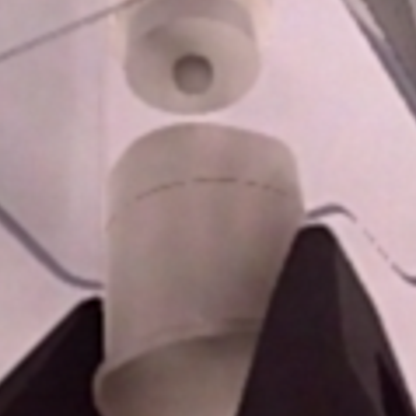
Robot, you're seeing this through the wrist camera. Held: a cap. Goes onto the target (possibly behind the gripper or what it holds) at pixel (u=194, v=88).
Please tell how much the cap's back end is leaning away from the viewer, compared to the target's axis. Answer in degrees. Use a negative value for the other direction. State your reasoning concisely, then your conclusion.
If it were straight, the cap would be seen about 51° from end-on
It's seen about 57° from end-on
Its back end leans 57 - 51 = 6° away from the viewer, so its leading end points toward the viewer
Answer: 6
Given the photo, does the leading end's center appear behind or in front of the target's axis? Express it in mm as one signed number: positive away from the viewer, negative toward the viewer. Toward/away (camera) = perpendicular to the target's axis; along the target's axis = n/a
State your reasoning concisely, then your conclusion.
Leading end at [200, 179], target at [194, 88]
Gap along the axis ≈ 17.8 mm
Pushed straight on, it lands at [191, 74]
Its miss has a component of 14.3 px toward the viewer
Scale that way ≈ 5.15 px/mm
Offset = 14.3 / 5.15 = 2.8 mm
Answer: -2.8
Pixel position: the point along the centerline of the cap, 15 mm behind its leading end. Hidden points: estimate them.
[211, 294]
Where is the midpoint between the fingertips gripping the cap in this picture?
[223, 299]
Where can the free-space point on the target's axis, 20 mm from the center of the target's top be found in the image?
[204, 209]
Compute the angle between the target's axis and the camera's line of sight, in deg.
47
